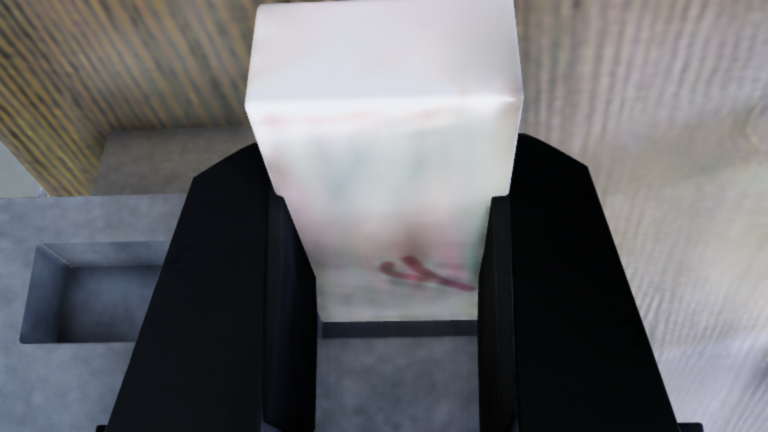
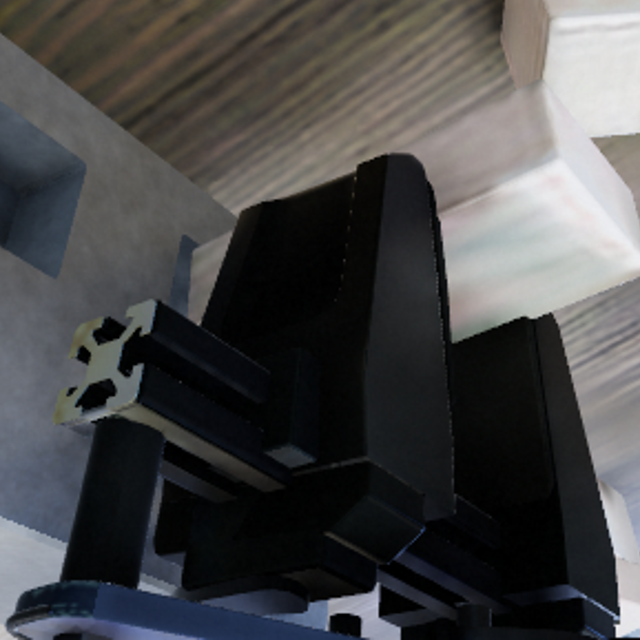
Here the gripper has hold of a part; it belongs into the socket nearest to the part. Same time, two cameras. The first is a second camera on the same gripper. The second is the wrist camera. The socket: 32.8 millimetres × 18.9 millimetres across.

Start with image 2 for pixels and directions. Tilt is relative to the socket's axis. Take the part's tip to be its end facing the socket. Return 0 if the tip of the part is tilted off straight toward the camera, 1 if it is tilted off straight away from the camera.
0

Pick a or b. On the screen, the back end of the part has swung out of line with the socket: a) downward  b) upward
b
